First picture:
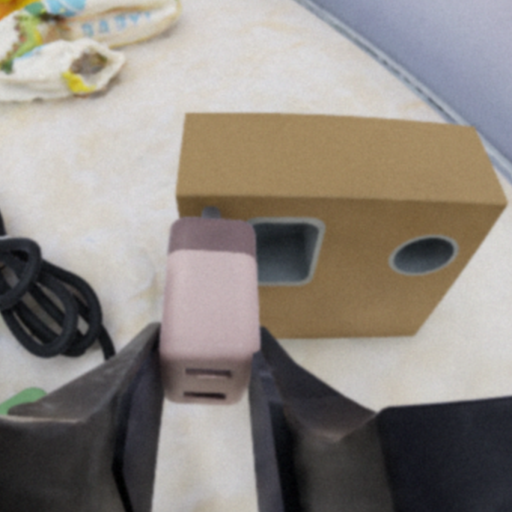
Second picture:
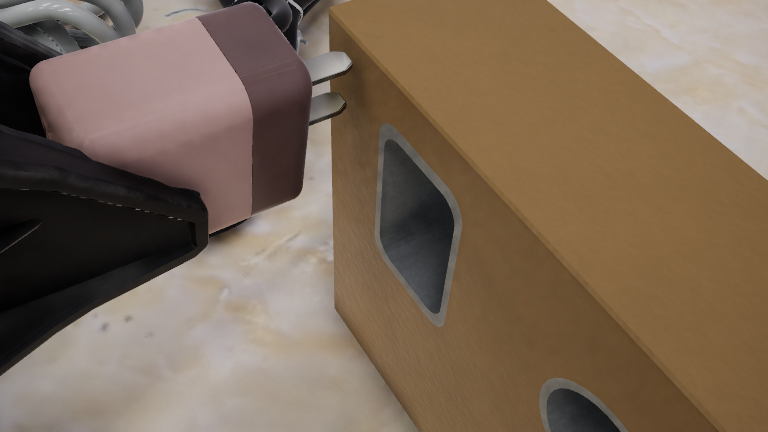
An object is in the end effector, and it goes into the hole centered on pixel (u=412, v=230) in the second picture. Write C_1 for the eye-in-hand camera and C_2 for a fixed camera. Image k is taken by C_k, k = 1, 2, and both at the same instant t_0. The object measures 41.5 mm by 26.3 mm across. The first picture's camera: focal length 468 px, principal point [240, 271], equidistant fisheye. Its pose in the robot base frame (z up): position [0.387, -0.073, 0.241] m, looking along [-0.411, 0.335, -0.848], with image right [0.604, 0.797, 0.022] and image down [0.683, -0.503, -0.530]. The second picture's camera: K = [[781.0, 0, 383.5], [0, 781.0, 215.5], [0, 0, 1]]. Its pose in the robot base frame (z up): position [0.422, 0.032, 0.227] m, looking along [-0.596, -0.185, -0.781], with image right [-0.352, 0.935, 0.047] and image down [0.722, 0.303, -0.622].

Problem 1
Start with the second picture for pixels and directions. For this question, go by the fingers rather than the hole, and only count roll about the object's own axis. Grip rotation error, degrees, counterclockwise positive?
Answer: -5°

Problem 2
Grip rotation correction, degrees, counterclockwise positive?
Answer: +5°

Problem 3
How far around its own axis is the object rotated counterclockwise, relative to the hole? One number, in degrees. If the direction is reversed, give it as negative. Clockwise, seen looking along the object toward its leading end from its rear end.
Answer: -7
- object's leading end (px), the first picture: [210, 219]
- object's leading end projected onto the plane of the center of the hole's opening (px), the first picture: [210, 215]
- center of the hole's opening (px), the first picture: [280, 255]

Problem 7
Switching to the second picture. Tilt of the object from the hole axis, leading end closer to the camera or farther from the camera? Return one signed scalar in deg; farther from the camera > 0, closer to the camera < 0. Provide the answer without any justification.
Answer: 3

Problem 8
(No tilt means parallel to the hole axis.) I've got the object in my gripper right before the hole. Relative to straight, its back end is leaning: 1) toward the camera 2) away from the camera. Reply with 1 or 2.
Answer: 1
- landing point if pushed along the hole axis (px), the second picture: [353, 77]
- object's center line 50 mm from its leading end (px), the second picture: [127, 157]
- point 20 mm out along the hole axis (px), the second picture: [337, 266]

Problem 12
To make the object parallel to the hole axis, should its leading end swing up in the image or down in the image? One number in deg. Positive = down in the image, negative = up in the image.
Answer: -1

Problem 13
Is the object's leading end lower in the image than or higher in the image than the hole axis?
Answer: higher
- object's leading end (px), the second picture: [345, 80]
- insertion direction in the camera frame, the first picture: [0.00, -0.85, 0.53]
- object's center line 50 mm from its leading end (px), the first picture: [206, 347]

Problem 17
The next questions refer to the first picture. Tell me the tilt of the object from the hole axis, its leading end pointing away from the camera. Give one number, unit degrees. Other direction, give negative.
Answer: 3
